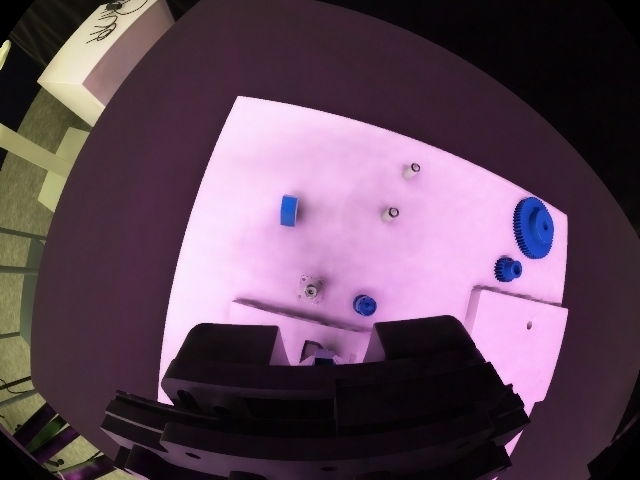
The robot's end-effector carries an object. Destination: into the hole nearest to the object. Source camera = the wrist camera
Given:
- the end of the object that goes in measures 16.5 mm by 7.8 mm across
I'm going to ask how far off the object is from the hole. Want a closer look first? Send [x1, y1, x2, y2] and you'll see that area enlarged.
[260, 310, 360, 410]
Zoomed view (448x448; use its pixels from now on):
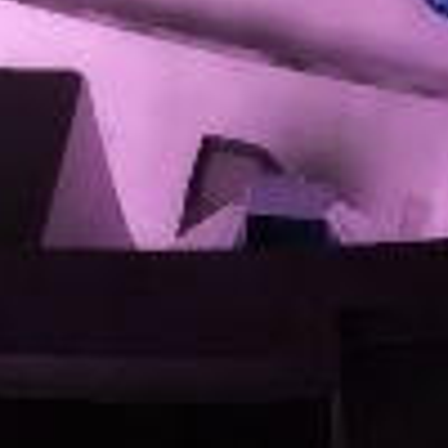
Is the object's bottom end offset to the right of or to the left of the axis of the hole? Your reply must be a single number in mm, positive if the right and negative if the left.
7.2
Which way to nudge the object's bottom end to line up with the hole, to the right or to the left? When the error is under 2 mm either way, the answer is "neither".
Left
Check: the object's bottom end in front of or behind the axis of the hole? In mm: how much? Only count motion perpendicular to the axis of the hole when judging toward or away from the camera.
Behind, 3.2 mm
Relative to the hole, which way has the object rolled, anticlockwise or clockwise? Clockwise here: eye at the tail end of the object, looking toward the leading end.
Anticlockwise
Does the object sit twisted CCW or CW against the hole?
It sits twisted 9° CCW.
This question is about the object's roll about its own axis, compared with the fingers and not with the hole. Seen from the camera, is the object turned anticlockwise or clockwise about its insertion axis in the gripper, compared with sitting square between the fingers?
Clockwise
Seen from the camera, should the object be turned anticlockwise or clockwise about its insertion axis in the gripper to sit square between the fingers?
Anticlockwise
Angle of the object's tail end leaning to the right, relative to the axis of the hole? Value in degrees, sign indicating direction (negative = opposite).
-4
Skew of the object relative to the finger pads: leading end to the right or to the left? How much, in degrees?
0°
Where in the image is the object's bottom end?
[282, 224]
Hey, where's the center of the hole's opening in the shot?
[231, 211]
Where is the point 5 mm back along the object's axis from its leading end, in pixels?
[282, 235]
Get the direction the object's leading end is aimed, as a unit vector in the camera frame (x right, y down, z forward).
[-0.01, 0.12, 0.99]
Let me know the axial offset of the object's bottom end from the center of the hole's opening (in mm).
1.5 mm
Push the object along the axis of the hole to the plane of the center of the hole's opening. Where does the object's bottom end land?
[281, 221]
